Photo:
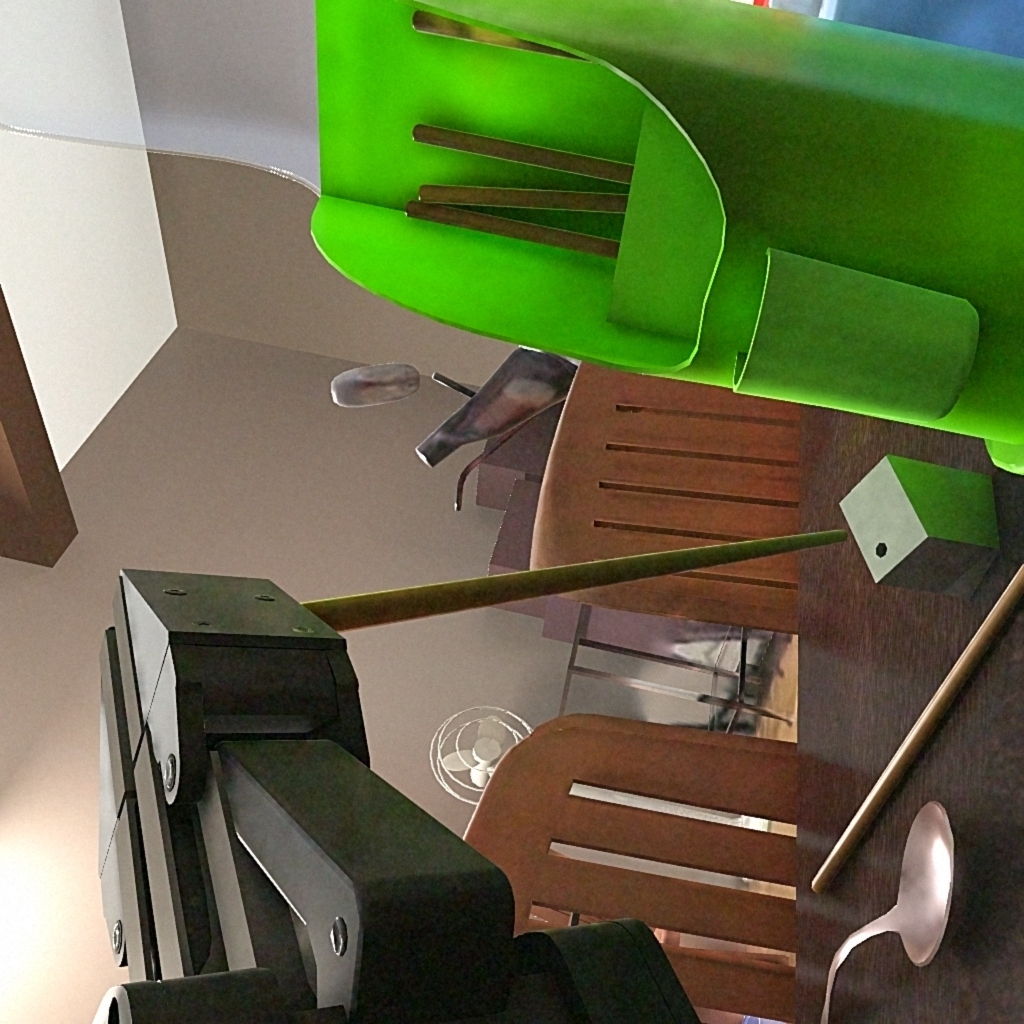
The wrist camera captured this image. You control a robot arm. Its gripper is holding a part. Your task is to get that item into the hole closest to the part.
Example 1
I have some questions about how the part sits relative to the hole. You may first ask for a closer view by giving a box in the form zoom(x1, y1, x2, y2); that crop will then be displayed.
zoom(750, 450, 940, 640)
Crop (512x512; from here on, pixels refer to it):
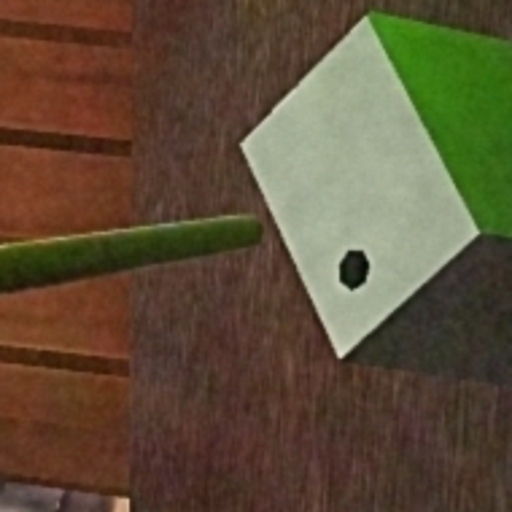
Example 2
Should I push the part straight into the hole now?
Not yet. Tilt the part's rear end 9 degrees toward the top of the picture and 22 degrees further from the camera, pivoting on its leading end. Shift the part 3 mm toward the bottom of the picture and 6 mm further from the camera. Then slide it straight in.
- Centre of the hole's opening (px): (353, 269)
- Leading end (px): (247, 231)
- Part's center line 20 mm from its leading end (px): (167, 243)
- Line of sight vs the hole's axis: 46 degrees
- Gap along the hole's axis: 24 mm
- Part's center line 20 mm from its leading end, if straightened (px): (120, 210)
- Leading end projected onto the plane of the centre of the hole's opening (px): (392, 255)
